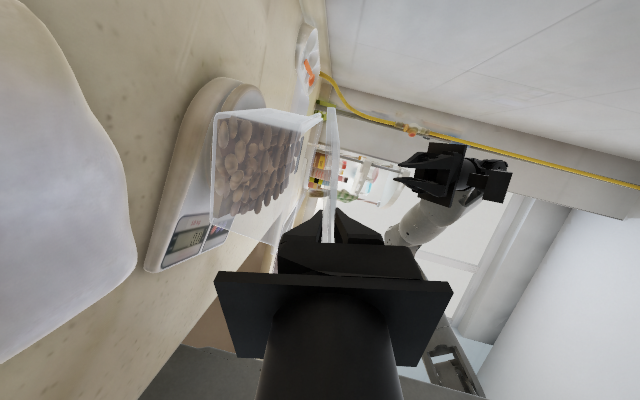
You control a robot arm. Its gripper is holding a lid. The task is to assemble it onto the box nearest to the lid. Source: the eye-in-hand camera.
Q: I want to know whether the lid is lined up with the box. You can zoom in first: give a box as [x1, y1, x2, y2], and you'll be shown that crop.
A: [210, 90, 450, 330]
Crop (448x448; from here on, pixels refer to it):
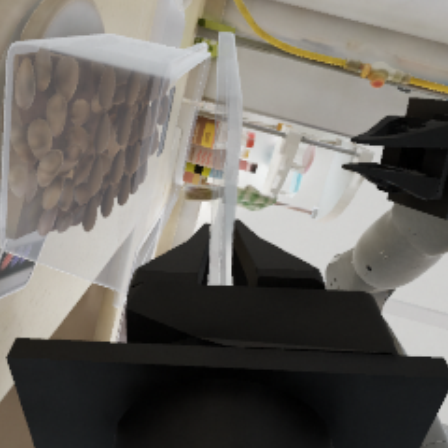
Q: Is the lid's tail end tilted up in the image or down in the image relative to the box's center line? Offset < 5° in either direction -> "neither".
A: Up
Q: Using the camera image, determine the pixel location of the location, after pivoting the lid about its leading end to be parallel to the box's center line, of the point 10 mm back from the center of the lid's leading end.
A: [229, 167]
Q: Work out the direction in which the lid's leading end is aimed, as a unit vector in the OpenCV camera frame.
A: [-1.00, -0.04, 0.02]
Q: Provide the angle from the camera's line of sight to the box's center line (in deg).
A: 84°
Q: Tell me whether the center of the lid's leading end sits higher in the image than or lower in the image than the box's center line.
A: Higher
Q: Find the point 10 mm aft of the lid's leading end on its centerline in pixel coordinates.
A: [230, 164]
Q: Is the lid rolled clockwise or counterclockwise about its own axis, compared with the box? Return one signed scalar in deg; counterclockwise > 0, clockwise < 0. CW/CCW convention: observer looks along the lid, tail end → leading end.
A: 7
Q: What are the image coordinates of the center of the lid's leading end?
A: [213, 163]
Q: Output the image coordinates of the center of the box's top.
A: [177, 156]
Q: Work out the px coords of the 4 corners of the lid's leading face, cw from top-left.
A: [218, 29], [212, 188], [206, 343], [215, 104]
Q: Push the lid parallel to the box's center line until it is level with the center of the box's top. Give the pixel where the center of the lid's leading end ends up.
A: [175, 153]
